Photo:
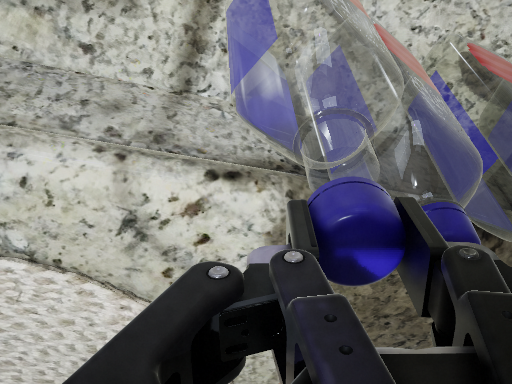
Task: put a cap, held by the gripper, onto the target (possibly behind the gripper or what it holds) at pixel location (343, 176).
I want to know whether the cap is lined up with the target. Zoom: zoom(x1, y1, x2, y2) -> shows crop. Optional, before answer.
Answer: zoom(260, 80, 460, 280)
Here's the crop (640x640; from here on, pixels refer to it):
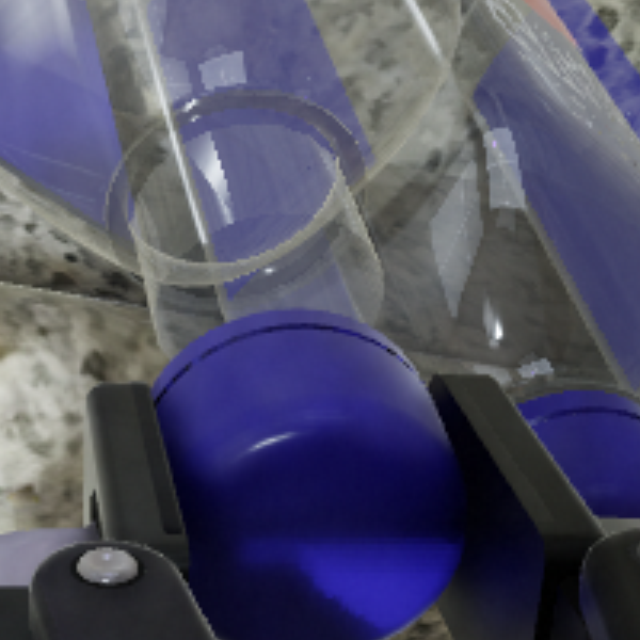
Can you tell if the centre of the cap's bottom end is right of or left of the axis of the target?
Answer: left
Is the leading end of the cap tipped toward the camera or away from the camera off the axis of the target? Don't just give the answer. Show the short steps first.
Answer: If it were straight, the cap would be seen about 46° from end-on
It's seen about 34° from end-on
Its back end leans 46 - 34 = 12° toward the camera, so its leading end points away from the camera
Answer: away
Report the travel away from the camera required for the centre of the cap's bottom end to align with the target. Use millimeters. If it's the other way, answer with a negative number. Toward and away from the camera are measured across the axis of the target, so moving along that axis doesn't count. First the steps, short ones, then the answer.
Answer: Leading end at (281, 437), target at (268, 307)
Gap along the axis ≈ 17.0 mm
Pushed straight on, it lands at (250, 333)
Its miss has a component of 20.1 px away from the camera
Scale that way ≈ 6.7 px/mm
Offset = 20.1 / 6.7 = 3.0 mm
Answer: -3.0
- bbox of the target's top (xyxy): [153, 213, 384, 392]
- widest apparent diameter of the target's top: 235 px
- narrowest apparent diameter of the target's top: 174 px
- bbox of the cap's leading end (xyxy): [135, 308, 429, 556]
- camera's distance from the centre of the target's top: 18.3 cm
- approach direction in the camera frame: [-0.07, -0.65, 0.75]
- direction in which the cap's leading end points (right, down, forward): [-0.01, -0.50, 0.87]
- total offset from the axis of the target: 4.0 mm
